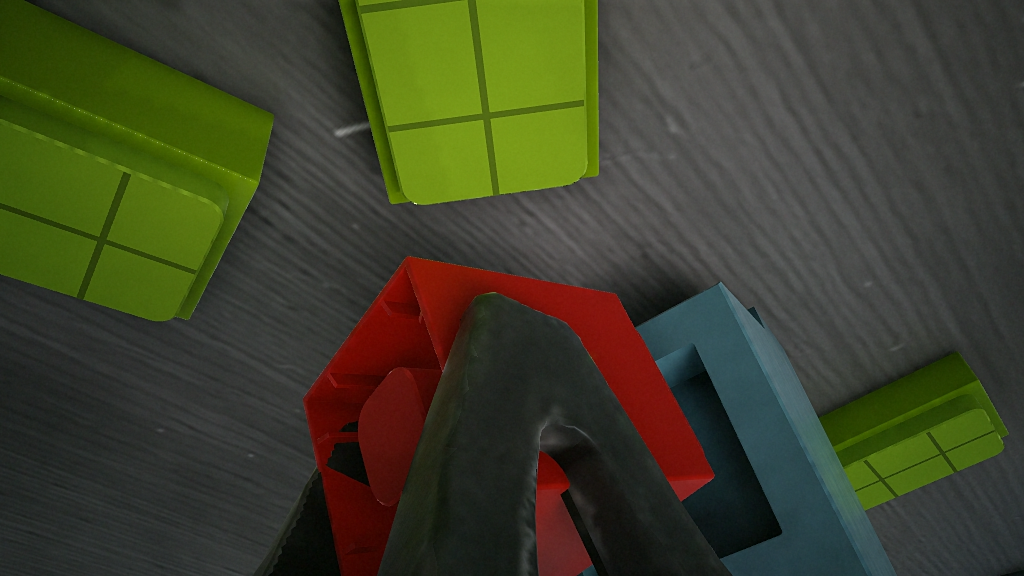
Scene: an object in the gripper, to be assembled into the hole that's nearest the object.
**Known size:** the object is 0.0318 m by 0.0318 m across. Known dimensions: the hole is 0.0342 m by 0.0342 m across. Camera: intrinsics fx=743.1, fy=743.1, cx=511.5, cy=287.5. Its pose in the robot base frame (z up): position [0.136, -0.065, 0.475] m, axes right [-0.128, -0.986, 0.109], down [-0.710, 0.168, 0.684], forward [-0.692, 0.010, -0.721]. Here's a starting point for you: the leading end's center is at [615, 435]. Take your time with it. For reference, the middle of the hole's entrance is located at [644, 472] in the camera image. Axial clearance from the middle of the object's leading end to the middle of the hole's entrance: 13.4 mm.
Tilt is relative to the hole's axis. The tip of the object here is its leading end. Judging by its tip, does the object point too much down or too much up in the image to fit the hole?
up

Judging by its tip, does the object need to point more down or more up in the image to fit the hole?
down

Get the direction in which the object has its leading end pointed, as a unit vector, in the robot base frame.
[-0.63, -0.72, -0.30]

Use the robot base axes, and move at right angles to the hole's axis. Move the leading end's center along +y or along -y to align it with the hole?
+y

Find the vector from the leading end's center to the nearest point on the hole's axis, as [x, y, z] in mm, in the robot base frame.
[-2.1, 1.2, 3.8]

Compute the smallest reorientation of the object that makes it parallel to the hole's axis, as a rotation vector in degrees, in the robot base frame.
[6, 3, -19]

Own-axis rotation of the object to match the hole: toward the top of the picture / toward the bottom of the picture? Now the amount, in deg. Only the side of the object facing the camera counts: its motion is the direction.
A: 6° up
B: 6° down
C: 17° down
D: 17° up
B

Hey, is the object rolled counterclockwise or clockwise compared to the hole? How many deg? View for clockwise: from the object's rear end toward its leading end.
6° counterclockwise

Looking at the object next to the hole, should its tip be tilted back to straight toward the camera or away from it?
Its tip should be tilted back away from the camera.

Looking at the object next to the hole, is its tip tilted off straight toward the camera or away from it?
Its tip is tilted off toward the camera.

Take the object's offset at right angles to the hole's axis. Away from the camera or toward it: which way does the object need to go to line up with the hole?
toward

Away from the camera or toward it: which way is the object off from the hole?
away
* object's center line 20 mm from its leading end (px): [521, 435]
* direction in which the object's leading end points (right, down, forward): [0.76, 0.13, 0.64]
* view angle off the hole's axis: 22°
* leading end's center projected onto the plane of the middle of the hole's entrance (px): [646, 446]
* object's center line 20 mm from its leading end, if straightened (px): [558, 415]
